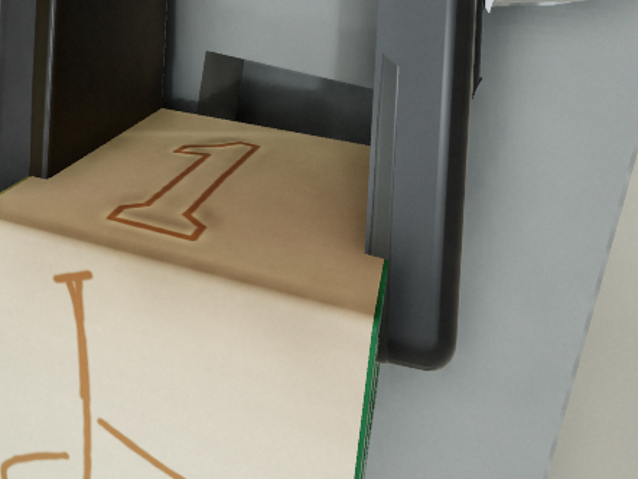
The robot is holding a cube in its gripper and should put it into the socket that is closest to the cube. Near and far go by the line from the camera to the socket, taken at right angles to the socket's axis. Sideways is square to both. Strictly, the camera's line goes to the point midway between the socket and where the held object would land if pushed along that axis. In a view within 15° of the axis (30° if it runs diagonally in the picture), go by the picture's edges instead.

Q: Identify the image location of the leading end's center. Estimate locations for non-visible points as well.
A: [258, 249]
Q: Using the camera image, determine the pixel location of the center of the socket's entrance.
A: [305, 201]
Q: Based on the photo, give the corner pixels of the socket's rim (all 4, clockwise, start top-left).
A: [205, 50], [466, 110], [410, 358], [172, 276]
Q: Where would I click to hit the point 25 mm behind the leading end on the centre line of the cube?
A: [166, 410]
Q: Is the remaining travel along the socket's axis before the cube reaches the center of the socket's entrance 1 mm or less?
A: no
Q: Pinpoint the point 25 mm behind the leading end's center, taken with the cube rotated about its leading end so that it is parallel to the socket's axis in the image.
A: [166, 405]
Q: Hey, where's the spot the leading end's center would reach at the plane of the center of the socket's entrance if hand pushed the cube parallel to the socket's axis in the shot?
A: [270, 229]
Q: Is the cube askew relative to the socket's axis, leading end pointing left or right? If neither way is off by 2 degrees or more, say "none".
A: none
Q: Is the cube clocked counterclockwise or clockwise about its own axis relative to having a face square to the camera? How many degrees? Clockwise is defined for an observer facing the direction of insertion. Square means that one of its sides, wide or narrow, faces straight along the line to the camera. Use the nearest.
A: counterclockwise, 23 degrees
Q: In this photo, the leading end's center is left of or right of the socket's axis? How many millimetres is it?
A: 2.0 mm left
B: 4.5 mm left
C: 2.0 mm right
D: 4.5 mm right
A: A
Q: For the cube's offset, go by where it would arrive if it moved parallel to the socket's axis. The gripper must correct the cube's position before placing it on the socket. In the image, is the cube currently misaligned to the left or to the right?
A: To the left
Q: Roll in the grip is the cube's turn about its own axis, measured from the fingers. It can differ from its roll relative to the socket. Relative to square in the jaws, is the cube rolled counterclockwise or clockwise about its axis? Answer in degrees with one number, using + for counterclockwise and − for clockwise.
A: -3
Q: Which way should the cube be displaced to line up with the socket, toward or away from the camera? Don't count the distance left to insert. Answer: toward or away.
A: toward
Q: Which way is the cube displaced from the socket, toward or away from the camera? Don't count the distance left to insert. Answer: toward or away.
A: away
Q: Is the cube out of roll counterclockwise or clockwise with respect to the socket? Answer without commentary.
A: counterclockwise
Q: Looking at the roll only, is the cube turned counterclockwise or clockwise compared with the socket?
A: counterclockwise
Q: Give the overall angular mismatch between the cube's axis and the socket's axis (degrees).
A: 1 degree
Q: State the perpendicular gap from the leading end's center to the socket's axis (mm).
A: 6.0 mm
